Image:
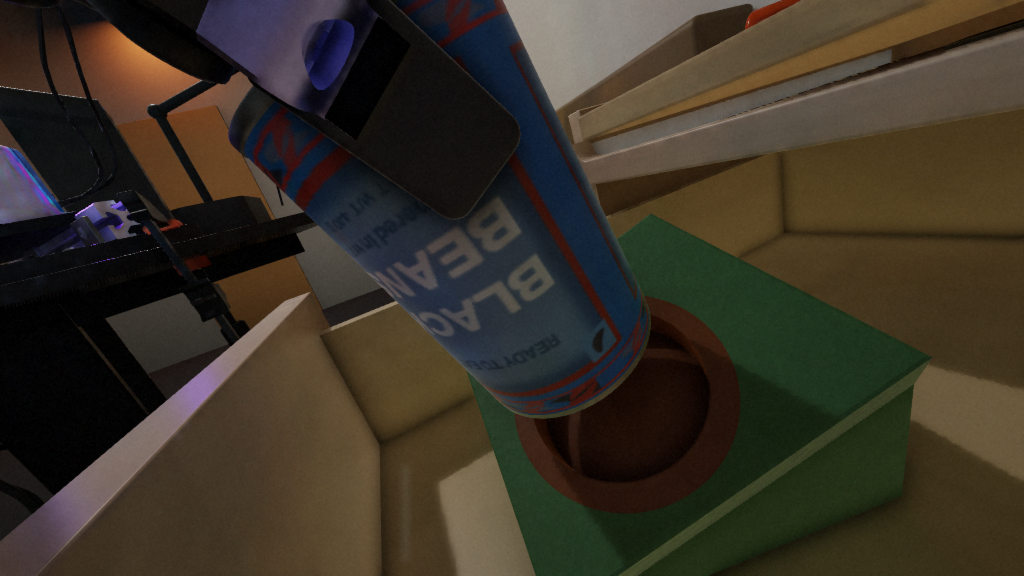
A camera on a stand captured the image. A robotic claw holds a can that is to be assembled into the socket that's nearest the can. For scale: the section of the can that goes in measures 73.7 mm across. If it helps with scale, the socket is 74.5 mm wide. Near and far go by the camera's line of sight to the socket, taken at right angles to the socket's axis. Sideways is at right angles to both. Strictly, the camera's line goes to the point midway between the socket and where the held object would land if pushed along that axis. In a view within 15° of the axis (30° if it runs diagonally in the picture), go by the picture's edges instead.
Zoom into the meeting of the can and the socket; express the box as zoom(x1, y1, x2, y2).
zoom(410, 100, 810, 500)
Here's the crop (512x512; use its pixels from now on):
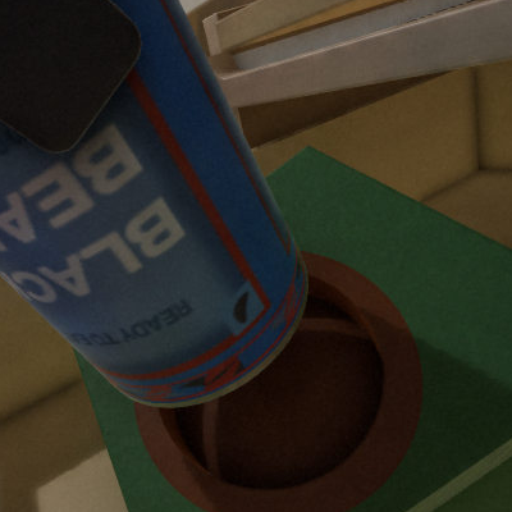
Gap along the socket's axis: 22 mm
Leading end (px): (194,303)
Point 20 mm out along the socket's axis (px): (233,334)
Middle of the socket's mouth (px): (253,362)
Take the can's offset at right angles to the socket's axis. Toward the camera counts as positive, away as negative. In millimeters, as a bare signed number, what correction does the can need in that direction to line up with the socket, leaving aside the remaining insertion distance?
17
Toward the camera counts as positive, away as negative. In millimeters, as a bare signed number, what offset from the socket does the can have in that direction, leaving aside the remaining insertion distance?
-17
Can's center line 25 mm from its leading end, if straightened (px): (160,260)
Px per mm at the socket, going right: 3.0
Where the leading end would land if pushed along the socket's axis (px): (218,334)
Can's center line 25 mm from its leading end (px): (156,251)
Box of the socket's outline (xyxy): [154, 268, 383, 489]
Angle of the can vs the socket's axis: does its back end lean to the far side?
Yes
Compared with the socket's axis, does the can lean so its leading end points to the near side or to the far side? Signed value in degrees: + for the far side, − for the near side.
-10
